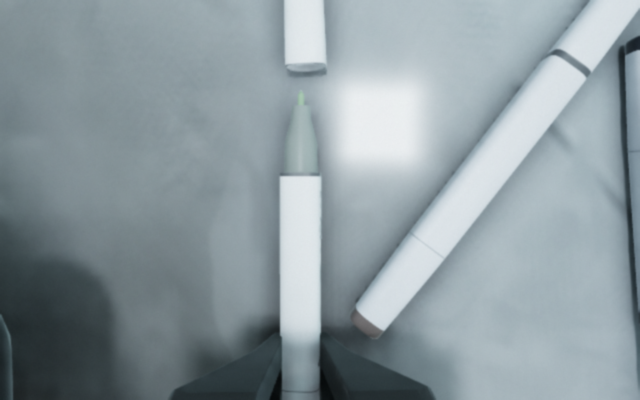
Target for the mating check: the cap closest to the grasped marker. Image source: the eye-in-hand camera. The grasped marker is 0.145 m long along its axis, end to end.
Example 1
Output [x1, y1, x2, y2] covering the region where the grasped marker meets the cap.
[240, 60, 380, 200]
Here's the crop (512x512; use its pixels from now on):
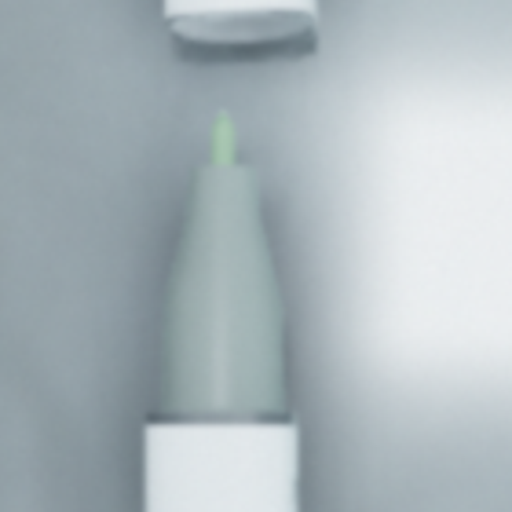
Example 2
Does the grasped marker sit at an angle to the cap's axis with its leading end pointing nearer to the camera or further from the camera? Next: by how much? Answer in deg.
0 degrees
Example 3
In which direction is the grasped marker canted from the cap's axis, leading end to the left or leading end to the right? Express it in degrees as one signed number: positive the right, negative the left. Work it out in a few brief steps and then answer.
Leading end at [223, 107]
30 mm back along its center line: [222, 416]
If it were straight, that would be at [233, 416]
The difference has a component of 10.3 px to the left
At about 10.18 px/mm, that's 10.3 / 10.18 = 1.0 mm
Its tail end leans asin(1.0 / 30) = 2° that way, so its leading end points to the right
=> 2
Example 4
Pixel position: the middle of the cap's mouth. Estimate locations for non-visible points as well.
[242, 29]
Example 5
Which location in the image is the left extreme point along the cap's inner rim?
[177, 30]
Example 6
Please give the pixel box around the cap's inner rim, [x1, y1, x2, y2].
[178, 13, 306, 43]
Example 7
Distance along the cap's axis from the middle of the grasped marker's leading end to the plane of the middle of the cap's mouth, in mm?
7.6 mm
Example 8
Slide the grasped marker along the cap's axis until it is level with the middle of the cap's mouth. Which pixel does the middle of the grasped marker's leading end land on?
[220, 28]
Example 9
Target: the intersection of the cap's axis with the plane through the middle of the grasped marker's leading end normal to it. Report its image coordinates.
[244, 107]
